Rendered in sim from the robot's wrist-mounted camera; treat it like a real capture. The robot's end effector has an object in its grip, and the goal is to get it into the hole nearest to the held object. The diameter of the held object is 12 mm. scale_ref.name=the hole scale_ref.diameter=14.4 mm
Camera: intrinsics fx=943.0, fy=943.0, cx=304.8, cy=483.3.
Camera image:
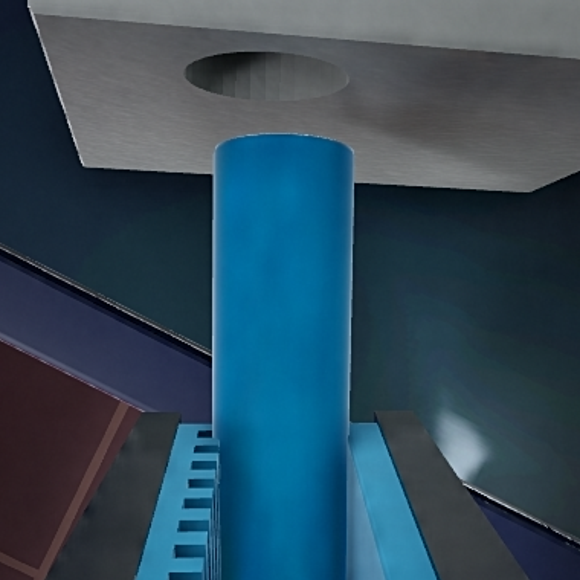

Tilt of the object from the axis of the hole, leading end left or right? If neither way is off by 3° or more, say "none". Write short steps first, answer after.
Leading end at [284, 149]
30 mm back along its center line: [279, 498]
If it were straight, that would be at [276, 498]
The difference has a component of 3.1 px right
At about 11.22 px/mm, that's 3.1 / 11.22 = 0.3 mm
Its tail end leans asin(0.3 / 30) = 1° that way, so its leading end points left
=> none
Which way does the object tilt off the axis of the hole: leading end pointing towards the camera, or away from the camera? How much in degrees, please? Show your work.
If it were straight, the object would be seen about 78° from end-on
It's seen about 77° from end-on
Its tail end leans 78 - 77 = 1° towards the camera, so its leading end points away from the camera
=> 1° away
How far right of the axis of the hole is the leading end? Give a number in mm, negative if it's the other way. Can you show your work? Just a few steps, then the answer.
Leading end at [284, 149], hole at [266, 78]
Gap along the axis ≈ 6.6 mm
Pushed straight in, it lands at [286, 68]
Its miss has a component of 19.0 px right
Scale that way ≈ 11.66 px/mm
Offset = 19.0 / 11.66 = 1.6 mm
=> 1.6
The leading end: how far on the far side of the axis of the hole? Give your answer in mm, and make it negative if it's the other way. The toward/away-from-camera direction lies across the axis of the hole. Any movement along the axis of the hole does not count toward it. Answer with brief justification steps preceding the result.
Leading end at [284, 149], hole at [266, 78]
Gap along the axis ≈ 6.6 mm
Pushed straight in, it lands at [286, 68]
Its miss has a component of 10.7 px towards the camera
Scale that way ≈ 3.51 px/mm
Offset = 10.7 / 3.51 = 3.0 mm
=> -3.0
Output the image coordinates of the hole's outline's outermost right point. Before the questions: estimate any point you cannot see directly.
[349, 81]
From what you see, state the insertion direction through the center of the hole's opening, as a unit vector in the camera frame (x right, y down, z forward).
[0.02, -0.99, -0.13]
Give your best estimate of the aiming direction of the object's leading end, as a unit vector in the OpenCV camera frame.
[0.02, -0.99, -0.12]
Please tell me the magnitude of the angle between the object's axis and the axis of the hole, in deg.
1
